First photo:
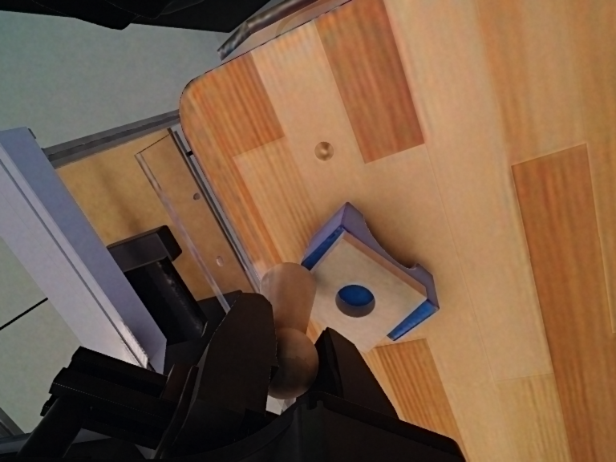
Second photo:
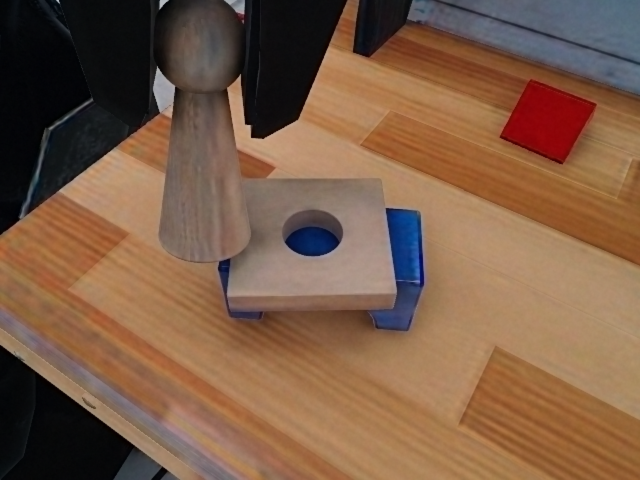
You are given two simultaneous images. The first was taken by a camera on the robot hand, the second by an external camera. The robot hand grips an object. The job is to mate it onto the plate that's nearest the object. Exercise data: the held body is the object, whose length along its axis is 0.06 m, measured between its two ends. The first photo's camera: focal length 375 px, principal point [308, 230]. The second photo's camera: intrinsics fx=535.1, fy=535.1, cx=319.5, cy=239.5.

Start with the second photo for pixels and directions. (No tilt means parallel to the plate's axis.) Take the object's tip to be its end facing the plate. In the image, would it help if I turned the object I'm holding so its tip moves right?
Yes

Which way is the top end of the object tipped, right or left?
It's tipped right.

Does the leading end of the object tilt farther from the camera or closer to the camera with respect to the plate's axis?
closer

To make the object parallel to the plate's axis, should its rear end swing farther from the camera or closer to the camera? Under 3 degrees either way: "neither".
closer

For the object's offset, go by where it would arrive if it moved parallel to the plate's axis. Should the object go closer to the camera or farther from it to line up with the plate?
Farther

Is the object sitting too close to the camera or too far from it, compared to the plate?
Too close
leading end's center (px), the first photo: [288, 287]
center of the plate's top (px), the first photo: [354, 301]
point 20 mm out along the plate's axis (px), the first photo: [350, 331]
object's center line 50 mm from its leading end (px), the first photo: [285, 362]
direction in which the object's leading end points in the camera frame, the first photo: [-0.03, -0.30, 0.95]
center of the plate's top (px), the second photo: [311, 231]
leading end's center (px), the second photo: [205, 235]
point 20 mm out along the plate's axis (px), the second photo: [311, 182]
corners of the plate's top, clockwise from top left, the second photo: [237, 177], [382, 177], [398, 294], [225, 295]
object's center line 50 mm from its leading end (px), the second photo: [200, 45]
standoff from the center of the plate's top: 8.0 mm
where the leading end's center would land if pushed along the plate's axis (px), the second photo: [209, 253]
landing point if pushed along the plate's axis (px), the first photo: [292, 277]

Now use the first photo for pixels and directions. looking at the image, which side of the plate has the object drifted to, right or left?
left

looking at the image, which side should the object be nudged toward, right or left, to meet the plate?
right
